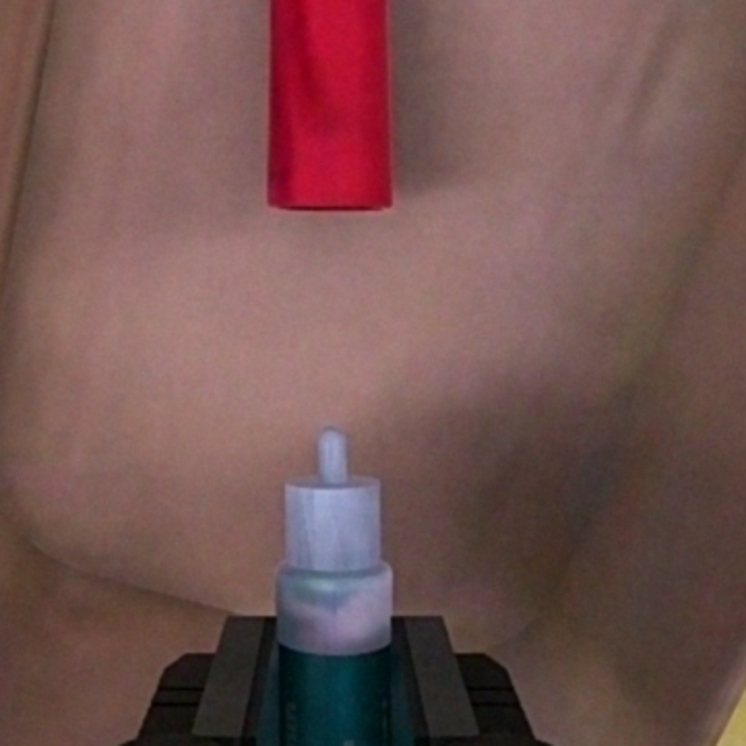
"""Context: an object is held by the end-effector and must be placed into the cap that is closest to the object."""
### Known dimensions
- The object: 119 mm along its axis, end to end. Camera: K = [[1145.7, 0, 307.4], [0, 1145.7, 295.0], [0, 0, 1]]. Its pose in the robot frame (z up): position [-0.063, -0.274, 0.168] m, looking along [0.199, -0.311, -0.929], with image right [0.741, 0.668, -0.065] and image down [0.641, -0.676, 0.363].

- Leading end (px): x=331, y=425
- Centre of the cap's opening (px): x=330, y=208
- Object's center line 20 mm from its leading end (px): x=333, y=579
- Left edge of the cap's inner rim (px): x=276, y=208
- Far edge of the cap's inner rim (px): x=330, y=210
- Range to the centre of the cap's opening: 14.7 cm
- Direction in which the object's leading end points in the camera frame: [-0.01, -1.00, 0.01]
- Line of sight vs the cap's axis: 87°
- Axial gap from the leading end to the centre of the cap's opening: 28.2 mm
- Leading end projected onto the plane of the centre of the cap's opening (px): x=331, y=208
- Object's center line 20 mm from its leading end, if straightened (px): x=332, y=578
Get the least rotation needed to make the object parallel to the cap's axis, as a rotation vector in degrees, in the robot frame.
[2, 1, 0]
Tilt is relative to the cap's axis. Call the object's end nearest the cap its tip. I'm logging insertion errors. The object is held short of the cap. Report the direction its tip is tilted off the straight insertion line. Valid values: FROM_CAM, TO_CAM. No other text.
FROM_CAM
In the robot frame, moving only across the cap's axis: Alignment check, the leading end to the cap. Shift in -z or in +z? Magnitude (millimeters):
Unclear from this view: probably between 5.0 mm -z and 12.0 mm +z. I'd look again from closer, or from another side.
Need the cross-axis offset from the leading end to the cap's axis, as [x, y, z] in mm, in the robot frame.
[-0.4, 0.4, 1.6]
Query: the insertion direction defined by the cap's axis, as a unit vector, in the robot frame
[-0.65, 0.68, -0.34]
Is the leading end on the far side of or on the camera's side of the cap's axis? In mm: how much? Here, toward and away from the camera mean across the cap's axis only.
Unclear from this view: probably between 1.0 mm to the camera's side and 22.0 mm to the far side. I'd look again from closer, or from another side.
